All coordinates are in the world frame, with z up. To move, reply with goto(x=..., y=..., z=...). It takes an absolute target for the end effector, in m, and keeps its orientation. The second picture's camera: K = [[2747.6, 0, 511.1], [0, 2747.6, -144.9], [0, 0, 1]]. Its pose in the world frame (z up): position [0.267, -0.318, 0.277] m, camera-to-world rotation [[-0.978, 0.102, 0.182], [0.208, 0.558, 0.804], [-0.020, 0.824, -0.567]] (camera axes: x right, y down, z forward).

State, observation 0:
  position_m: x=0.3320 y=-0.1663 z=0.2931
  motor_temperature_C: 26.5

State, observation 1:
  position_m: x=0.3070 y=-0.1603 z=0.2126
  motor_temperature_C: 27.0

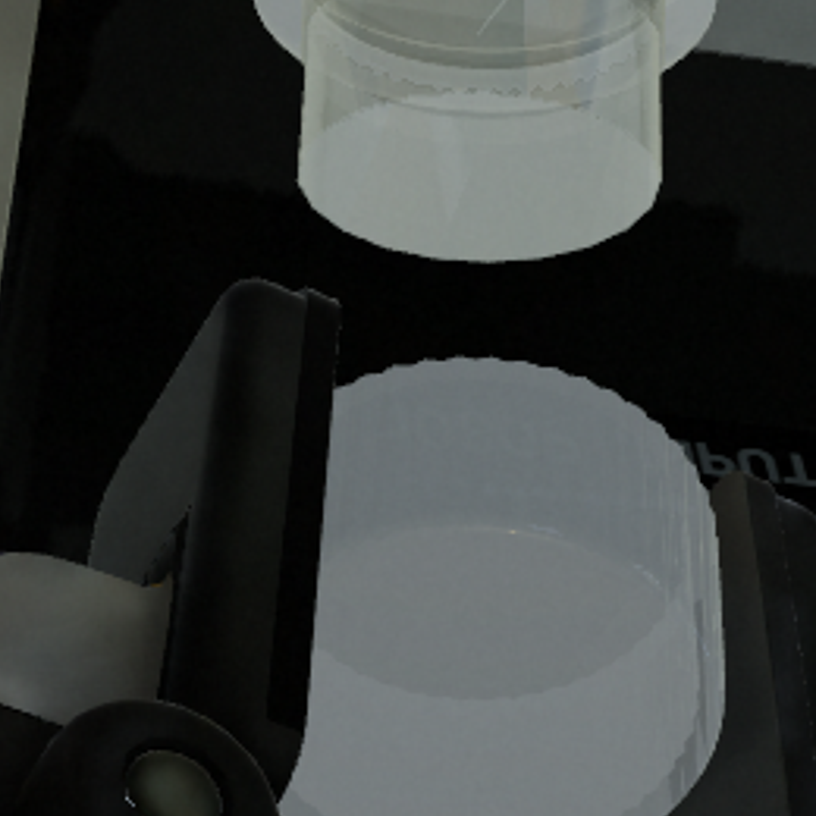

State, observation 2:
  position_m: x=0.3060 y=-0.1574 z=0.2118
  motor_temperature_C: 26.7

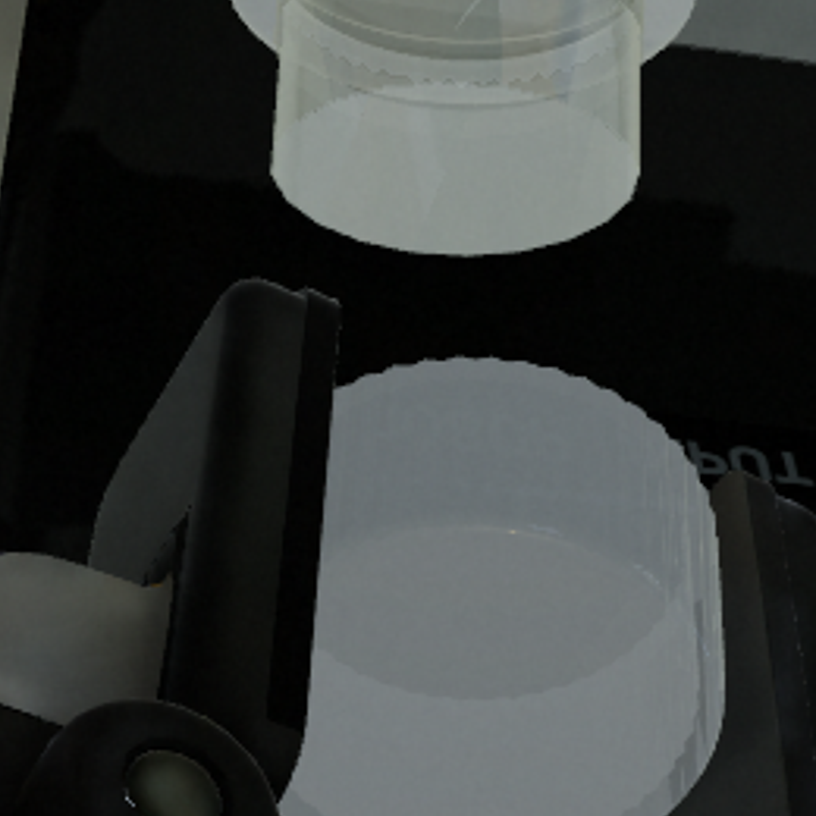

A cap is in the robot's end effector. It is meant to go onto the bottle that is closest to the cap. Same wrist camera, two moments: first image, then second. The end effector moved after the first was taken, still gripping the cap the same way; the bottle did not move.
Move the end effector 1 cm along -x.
goto(x=0.2960, y=-0.1574, z=0.2118)

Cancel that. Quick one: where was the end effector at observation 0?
x=0.3320 y=-0.1663 z=0.2931

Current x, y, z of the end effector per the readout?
x=0.3060 y=-0.1574 z=0.2118

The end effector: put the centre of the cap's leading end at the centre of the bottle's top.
goto(x=0.3078, y=-0.1584, z=0.1871)
